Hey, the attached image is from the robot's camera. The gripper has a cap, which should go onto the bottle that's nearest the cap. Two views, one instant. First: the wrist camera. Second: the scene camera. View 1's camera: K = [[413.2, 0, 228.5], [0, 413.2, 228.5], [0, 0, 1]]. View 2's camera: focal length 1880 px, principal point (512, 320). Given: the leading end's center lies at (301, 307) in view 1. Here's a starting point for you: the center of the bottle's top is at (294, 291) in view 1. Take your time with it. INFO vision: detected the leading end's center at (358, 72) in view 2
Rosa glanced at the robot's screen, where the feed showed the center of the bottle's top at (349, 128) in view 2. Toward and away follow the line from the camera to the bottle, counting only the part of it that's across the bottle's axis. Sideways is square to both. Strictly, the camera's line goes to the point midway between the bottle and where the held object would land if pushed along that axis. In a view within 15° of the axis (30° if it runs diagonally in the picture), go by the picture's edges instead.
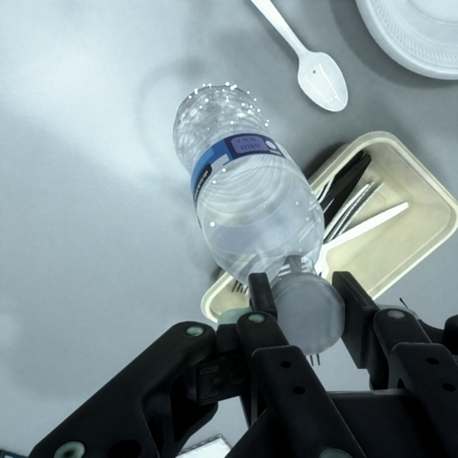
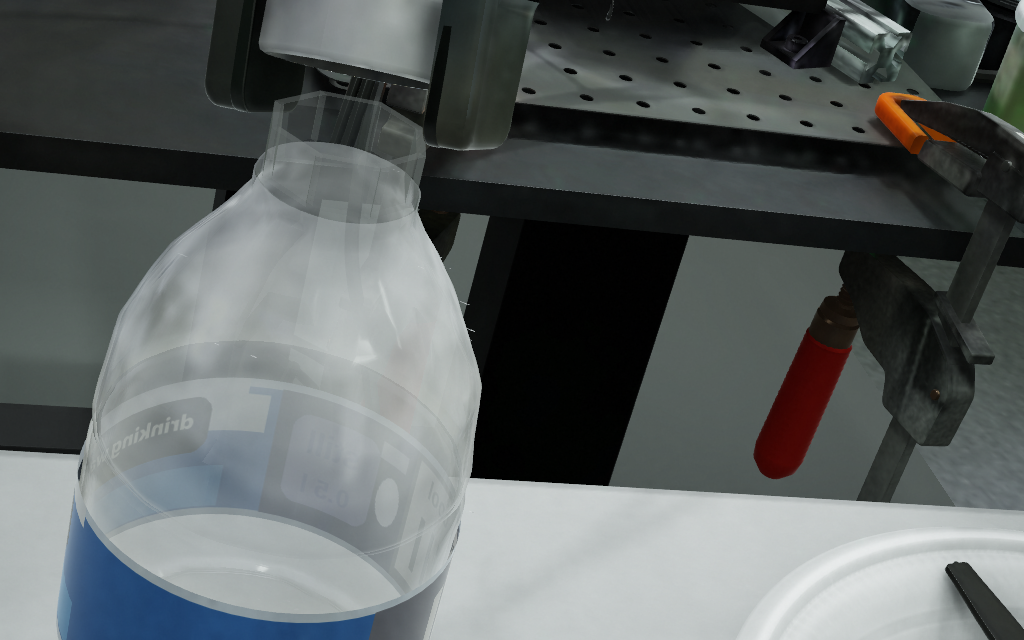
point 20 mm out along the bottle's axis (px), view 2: (376, 2)
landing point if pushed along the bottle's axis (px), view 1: (294, 292)
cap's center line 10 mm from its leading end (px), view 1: (306, 317)
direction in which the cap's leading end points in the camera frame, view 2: [-0.20, 0.98, 0.06]
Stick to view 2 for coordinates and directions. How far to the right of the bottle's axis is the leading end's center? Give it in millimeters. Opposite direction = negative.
-0.4
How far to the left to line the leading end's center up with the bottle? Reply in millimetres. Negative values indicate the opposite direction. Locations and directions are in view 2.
-0.4
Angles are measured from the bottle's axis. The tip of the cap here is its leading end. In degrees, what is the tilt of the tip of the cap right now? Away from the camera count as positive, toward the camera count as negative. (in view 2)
-26.5°
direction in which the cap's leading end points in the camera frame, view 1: [-0.02, -0.18, 0.98]
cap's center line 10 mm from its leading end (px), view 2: (372, 3)
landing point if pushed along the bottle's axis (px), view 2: (346, 127)
